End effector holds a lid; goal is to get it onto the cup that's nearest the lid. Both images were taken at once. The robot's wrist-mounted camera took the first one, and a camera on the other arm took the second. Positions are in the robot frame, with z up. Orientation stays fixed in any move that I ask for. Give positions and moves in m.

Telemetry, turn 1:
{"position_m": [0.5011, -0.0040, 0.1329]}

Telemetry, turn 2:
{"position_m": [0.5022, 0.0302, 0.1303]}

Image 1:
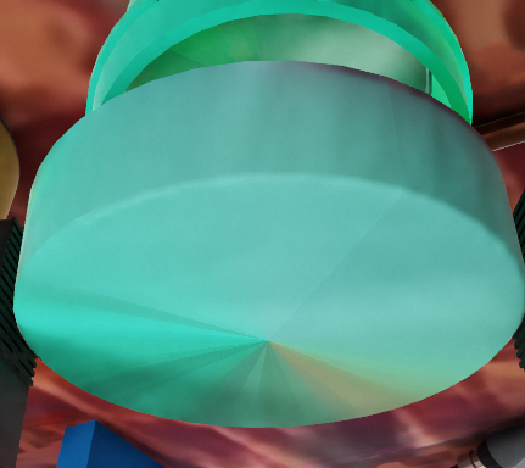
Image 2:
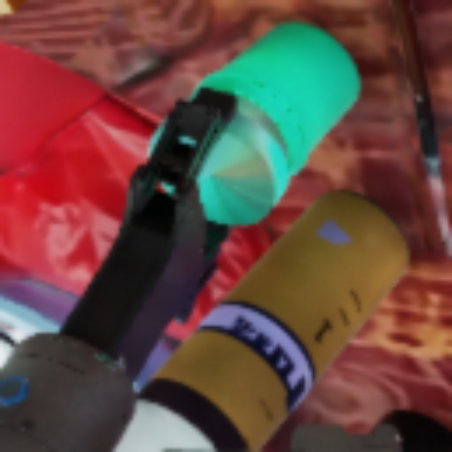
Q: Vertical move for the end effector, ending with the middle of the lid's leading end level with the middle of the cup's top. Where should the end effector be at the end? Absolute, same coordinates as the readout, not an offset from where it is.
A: [0.5022, 0.0302, 0.1161]
